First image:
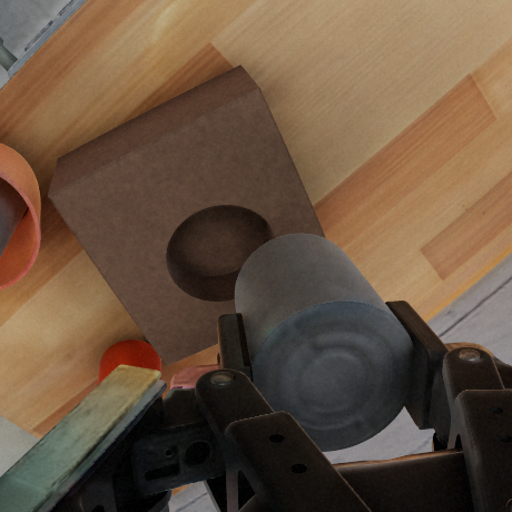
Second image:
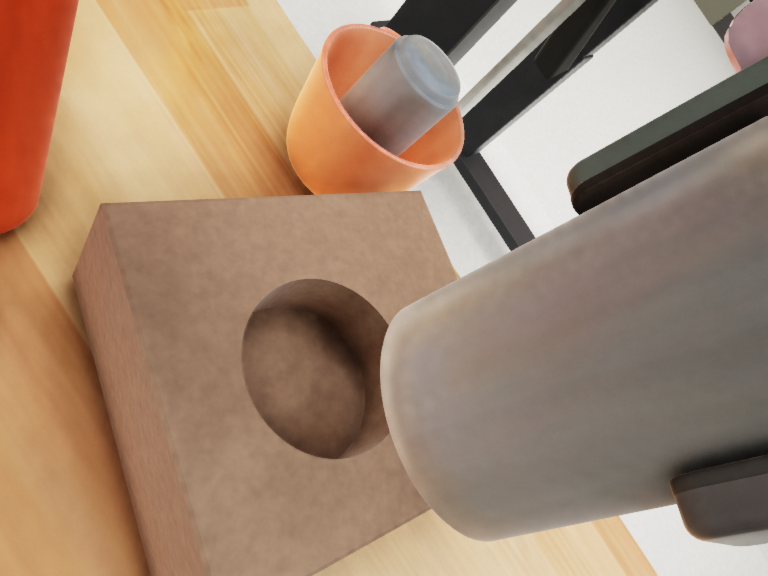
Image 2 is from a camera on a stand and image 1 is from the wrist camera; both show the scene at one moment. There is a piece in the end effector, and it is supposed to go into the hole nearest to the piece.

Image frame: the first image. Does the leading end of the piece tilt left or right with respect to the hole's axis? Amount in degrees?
right, 1.6°

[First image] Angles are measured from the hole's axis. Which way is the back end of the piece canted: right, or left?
It's canted left.

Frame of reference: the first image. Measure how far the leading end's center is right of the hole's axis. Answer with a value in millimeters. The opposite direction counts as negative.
21.1

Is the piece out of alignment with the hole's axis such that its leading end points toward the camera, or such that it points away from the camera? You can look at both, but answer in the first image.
away

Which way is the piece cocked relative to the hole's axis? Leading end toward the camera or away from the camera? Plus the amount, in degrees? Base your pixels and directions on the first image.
away, 15.0°
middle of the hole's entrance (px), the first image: [222, 255]
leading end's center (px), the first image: [296, 293]
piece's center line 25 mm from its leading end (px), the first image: [309, 322]
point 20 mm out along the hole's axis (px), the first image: [230, 283]
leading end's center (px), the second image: [459, 413]
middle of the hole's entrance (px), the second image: [330, 363]
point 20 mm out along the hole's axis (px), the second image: [375, 336]
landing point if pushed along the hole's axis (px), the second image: [349, 451]
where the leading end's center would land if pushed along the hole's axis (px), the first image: [272, 238]

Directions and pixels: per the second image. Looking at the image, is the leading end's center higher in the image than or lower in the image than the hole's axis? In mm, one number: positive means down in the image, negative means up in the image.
20.5
